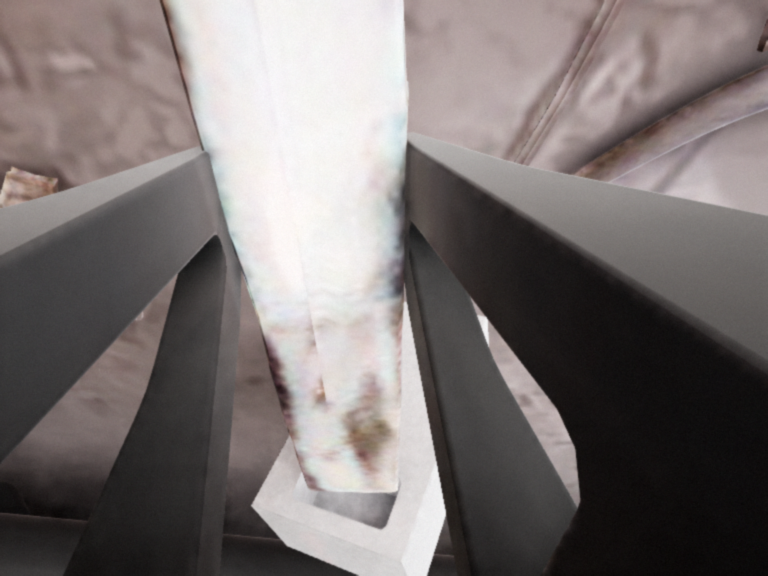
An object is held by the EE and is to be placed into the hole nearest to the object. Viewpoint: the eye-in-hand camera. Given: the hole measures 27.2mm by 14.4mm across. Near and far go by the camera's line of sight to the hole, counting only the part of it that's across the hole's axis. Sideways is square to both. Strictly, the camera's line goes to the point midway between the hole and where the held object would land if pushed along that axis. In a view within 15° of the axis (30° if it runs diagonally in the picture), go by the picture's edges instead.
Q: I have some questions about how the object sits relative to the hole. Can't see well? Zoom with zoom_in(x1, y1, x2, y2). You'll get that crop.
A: zoom_in(170, 150, 580, 560)
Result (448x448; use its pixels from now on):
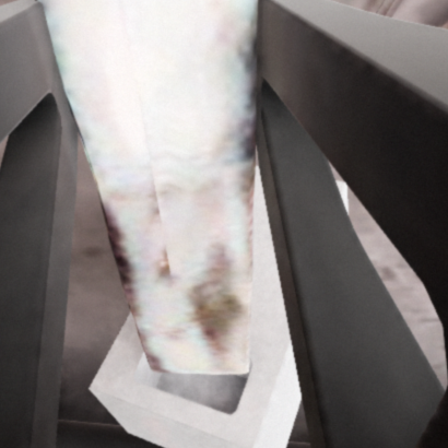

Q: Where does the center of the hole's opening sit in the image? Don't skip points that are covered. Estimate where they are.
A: (192, 368)

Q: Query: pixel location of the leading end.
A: (200, 356)

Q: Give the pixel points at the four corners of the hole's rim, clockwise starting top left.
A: (157, 325), (256, 357), (233, 417), (129, 379)

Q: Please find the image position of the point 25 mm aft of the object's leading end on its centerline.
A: (190, 294)

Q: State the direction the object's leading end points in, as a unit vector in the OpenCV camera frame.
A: [0.03, 0.73, 0.68]

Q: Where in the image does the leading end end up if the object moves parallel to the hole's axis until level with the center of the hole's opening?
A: (208, 374)

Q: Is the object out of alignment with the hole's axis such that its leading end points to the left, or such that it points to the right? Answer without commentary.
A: Left

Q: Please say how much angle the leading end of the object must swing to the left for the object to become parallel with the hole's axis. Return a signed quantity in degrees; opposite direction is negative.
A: -8

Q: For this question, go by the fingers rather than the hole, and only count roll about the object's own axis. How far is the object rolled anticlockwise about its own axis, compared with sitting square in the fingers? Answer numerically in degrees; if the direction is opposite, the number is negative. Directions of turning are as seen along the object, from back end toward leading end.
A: -9

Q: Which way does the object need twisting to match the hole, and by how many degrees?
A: Clockwise, 19°

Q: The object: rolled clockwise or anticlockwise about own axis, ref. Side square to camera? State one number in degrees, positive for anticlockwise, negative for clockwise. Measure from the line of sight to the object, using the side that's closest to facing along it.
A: -14

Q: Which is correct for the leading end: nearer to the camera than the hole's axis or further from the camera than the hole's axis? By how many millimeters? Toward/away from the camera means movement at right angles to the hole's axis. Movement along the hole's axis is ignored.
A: Nearer, 3.5 mm
